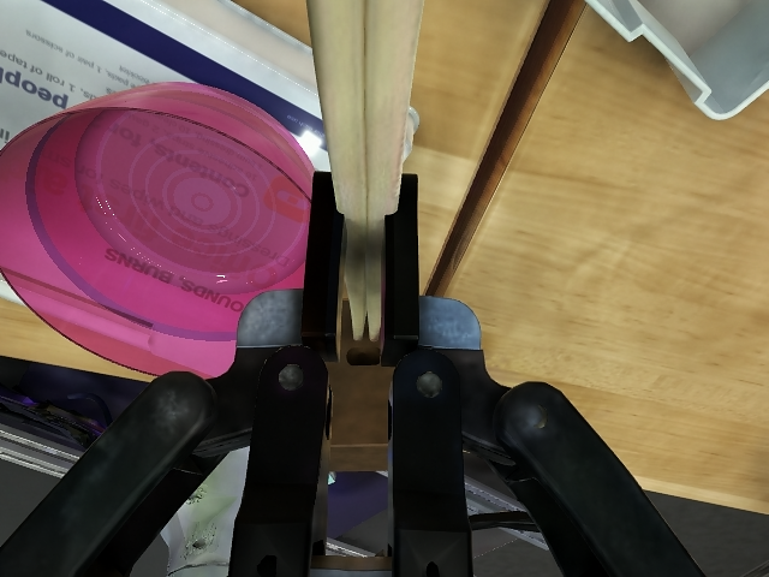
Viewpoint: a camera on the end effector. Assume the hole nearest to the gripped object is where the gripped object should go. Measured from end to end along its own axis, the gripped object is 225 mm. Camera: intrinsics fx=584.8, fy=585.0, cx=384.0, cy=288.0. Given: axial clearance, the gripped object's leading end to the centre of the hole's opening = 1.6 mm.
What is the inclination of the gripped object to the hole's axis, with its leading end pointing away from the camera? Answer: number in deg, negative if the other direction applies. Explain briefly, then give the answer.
If it were straight, the gripped object would be seen about 29° from end-on
It's seen about 11° from end-on
Its tail end leans 29 - 11 = 18° nearer to the camera, so its leading end points further from the camera
So: 18
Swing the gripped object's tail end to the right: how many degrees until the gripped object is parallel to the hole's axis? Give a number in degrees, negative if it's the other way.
-2
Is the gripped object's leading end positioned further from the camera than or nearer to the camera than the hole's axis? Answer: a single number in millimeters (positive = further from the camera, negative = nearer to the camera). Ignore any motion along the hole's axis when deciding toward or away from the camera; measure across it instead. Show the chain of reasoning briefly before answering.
Leading end at (366, 338), hole at (364, 356)
Gap along the axis ≈ 1.6 mm
Pushed straight in, it lands at (366, 339)
Its miss has a component of 16.0 px further from the camera
Scale that way ≈ 2.11 px/mm
Offset = 16.0 / 2.11 = 7.6 mm
So: 7.6
